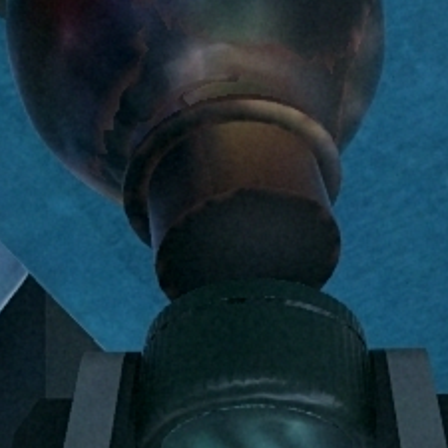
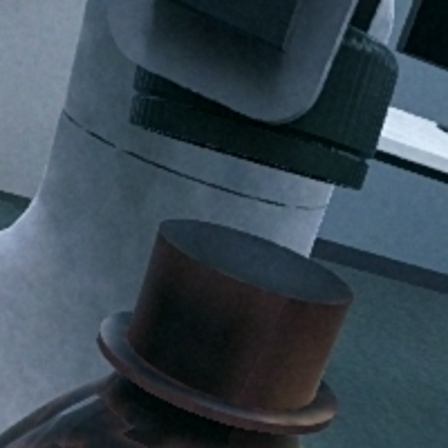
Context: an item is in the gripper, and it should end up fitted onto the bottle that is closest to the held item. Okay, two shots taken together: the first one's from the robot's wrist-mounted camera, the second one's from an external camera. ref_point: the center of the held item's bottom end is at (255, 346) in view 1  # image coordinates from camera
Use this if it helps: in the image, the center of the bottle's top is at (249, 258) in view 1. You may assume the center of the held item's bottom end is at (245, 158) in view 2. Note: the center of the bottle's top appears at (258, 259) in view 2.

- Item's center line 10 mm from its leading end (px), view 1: (256, 416)
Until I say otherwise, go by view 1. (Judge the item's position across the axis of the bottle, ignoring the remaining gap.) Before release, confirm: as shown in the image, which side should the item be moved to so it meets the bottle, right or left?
Right
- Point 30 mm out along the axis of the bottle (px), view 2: (348, 1)
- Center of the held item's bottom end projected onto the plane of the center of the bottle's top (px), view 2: (217, 241)
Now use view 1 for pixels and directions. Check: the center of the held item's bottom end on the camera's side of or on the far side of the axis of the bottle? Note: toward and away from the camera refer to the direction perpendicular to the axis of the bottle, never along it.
Far side
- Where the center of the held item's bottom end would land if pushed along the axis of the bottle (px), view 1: (243, 288)
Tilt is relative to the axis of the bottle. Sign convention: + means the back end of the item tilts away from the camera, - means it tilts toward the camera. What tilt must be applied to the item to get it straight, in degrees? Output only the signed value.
-4.4
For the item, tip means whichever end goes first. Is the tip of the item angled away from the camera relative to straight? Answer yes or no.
no
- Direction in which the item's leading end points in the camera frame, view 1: [-0.01, -0.67, 0.74]
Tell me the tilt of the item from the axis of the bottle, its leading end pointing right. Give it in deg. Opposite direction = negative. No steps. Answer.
9.7
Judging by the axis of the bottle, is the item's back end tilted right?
No
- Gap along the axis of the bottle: 10.4 mm
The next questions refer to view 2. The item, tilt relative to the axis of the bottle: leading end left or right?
Right
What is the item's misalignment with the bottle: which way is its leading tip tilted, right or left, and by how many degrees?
Right, 4.6 degrees
